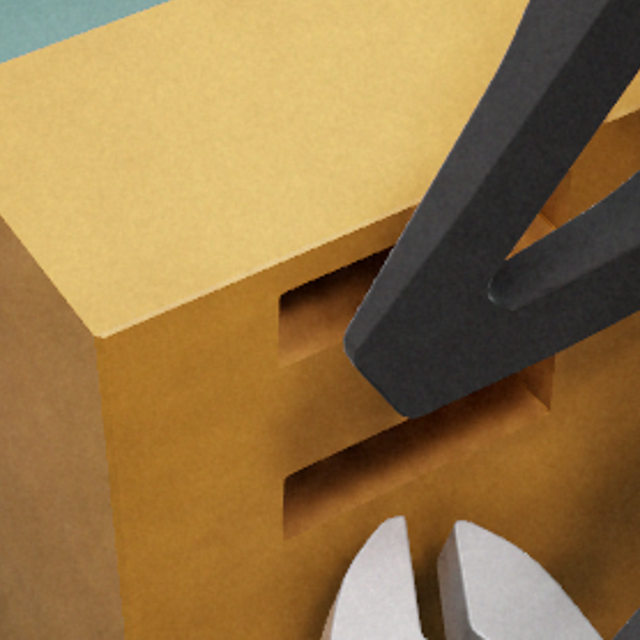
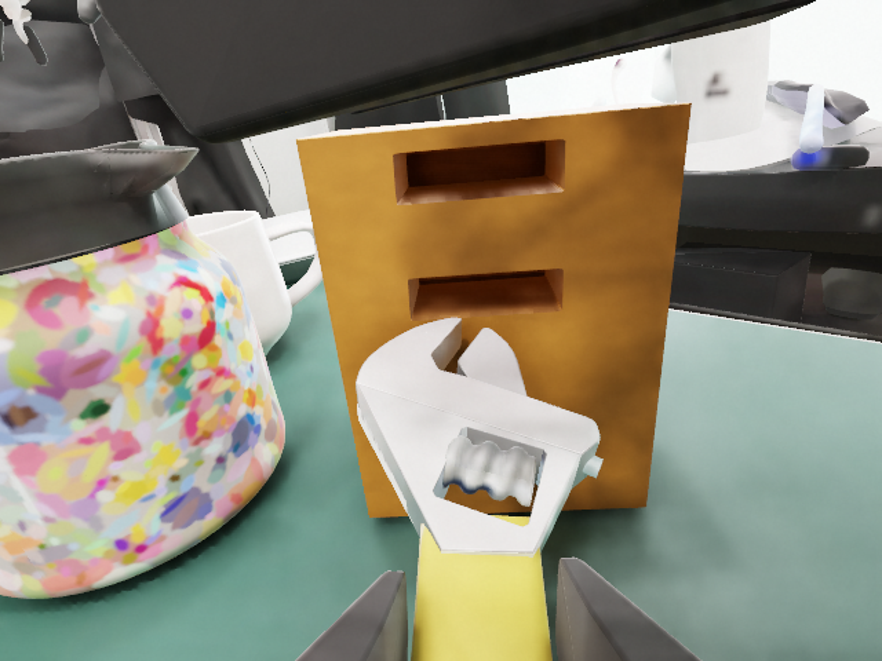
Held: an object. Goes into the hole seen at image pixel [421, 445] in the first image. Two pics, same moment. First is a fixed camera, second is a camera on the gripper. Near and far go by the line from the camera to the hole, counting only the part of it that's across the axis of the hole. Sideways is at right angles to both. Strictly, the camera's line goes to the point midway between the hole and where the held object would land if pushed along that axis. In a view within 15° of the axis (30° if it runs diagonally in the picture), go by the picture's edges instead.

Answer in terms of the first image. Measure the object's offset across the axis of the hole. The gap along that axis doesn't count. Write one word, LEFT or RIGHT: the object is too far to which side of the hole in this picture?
LEFT
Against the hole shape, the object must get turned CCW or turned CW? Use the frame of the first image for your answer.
CCW
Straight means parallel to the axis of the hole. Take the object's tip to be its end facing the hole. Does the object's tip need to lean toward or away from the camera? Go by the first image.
It needs to lean away from the camera.
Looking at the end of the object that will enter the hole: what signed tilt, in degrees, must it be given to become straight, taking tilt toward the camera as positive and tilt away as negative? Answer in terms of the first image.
-11°
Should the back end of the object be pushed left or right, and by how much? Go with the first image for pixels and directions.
Right, 7°
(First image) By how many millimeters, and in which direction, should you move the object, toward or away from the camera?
2.8 mm toward the camera
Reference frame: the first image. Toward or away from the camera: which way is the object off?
Away from the camera
